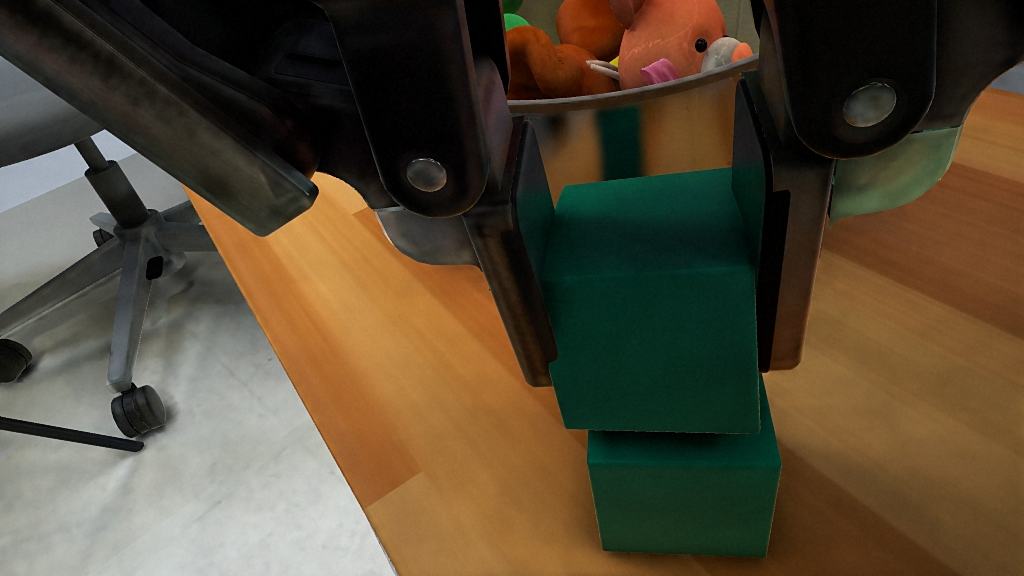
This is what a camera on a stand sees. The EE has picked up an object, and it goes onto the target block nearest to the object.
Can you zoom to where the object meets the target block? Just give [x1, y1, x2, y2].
[470, 160, 830, 520]
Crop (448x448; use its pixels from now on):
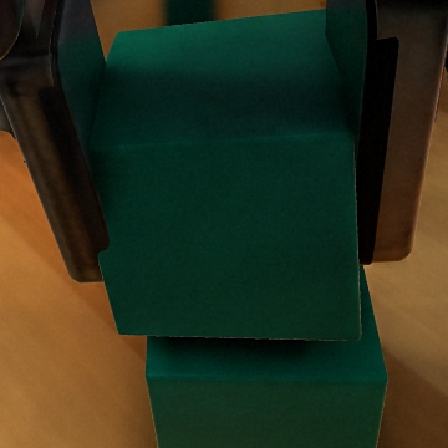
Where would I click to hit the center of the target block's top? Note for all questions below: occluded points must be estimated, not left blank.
x=255, y=287
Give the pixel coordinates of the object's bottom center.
x=240, y=259
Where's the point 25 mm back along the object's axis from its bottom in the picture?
x=217, y=102
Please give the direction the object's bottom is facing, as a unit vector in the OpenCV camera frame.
[0.24, 0.82, 0.52]
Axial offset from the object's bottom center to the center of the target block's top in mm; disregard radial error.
4 mm
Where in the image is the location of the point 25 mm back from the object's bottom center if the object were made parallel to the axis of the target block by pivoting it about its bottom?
x=235, y=115
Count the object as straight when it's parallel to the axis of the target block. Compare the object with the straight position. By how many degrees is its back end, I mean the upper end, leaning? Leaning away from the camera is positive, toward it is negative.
+6°
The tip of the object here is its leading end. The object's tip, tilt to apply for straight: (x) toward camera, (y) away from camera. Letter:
y
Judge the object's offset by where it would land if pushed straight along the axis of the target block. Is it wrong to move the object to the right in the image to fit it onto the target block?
No
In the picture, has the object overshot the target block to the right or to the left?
It has overshot to the left.
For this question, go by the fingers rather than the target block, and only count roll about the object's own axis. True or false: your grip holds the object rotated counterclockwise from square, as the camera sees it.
False
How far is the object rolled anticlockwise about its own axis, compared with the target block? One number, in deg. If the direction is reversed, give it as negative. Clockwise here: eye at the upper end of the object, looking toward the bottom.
-5
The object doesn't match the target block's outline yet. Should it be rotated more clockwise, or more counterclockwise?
It should be rotated more counterclockwise.
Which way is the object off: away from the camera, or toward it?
away
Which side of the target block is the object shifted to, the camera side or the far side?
The far side, 2 mm.
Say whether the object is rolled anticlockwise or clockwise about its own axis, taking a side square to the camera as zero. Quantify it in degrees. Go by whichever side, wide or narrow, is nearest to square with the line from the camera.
clockwise, 9°
